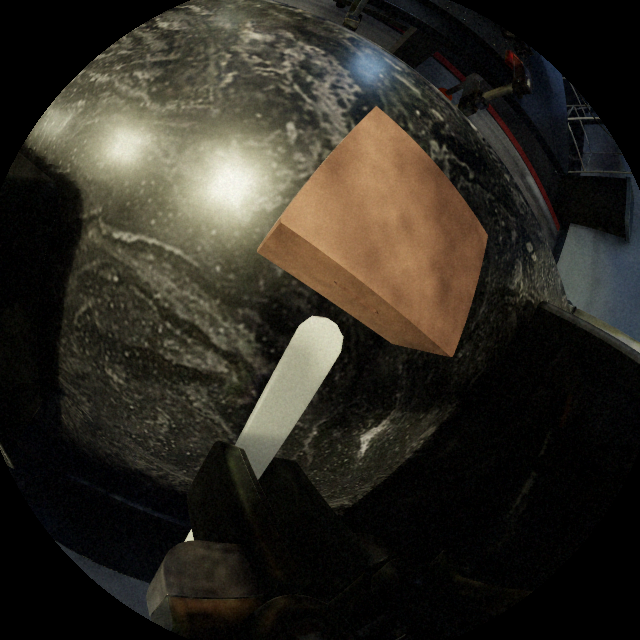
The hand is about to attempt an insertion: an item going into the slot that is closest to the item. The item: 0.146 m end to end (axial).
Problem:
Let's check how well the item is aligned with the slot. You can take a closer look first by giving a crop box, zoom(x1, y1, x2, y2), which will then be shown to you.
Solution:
zoom(150, 270, 440, 560)
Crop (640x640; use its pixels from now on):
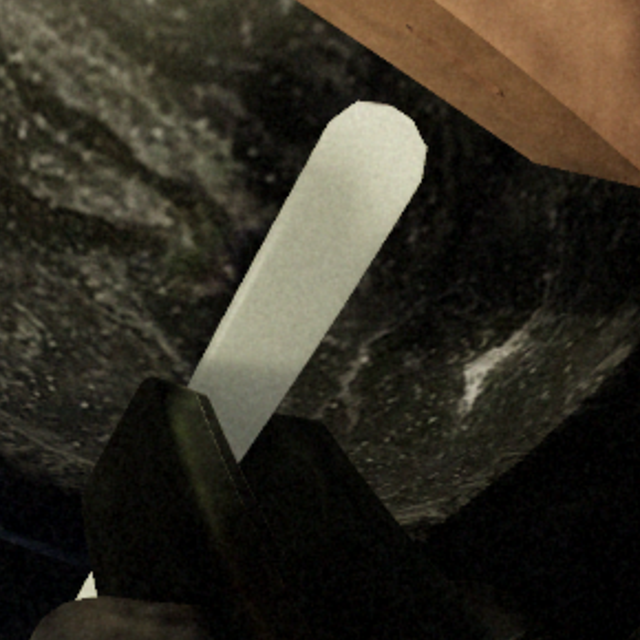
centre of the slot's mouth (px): [459, 63]
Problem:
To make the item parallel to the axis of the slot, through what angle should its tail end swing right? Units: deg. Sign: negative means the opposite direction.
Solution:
0
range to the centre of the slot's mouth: 5.3 cm
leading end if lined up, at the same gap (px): [431, 118]
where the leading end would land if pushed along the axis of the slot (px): [425, 62]
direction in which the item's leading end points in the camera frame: [0.48, -0.87, 0.14]
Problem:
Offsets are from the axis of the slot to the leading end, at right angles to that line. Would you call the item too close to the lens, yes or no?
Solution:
No
